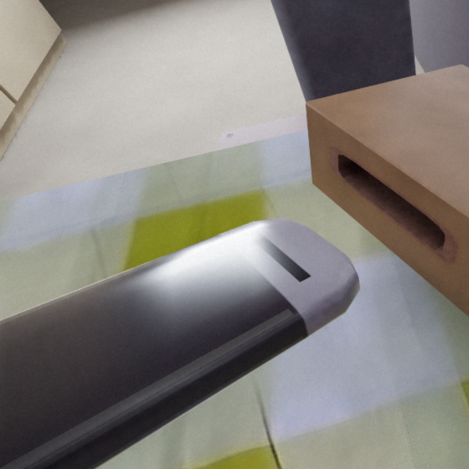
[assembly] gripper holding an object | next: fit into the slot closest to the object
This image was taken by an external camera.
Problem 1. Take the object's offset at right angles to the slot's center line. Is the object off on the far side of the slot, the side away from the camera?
Yes
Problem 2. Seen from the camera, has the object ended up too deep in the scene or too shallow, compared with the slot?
Too deep
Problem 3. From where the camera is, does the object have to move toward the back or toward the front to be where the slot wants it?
front
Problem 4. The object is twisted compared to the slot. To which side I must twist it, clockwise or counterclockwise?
Clockwise
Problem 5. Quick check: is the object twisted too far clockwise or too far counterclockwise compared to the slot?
counterclockwise
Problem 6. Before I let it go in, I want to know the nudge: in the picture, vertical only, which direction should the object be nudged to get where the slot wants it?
Up
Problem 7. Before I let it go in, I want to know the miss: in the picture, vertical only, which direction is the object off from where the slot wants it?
Down
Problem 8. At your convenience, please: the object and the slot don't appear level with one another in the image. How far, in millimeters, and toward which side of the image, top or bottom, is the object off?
Toward the bottom, 3.3 mm
